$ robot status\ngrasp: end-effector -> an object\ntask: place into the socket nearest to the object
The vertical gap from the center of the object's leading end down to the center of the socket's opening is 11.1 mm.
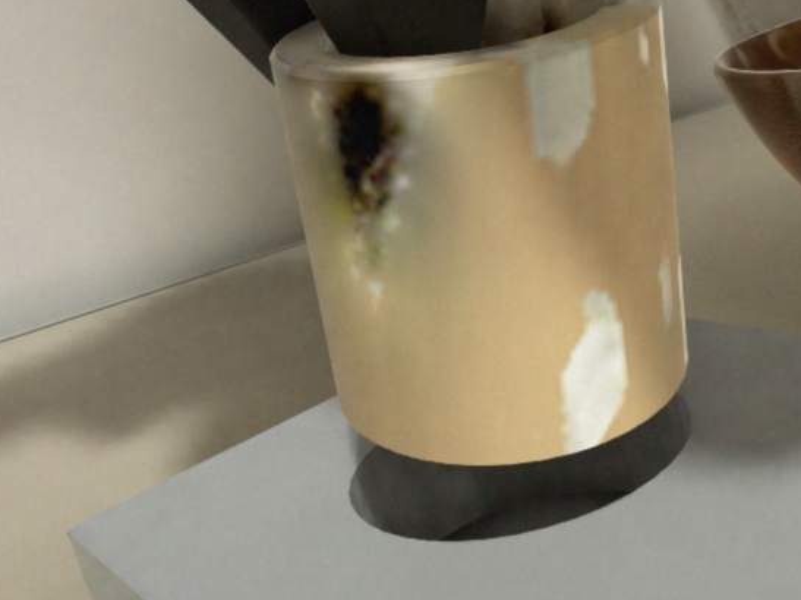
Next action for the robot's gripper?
Tilt the object's top 6° left and 9° away from the camera, pivoting on its bottom. Move the object 0.0016 m left and 0.0024 m away from the camera. Then push it straight in.
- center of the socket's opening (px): [517, 446]
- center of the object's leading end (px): [509, 363]
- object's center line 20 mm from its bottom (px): [486, 202]
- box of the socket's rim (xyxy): [350, 372, 691, 541]
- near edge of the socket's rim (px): [538, 530]
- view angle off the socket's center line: 66°
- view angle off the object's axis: 61°
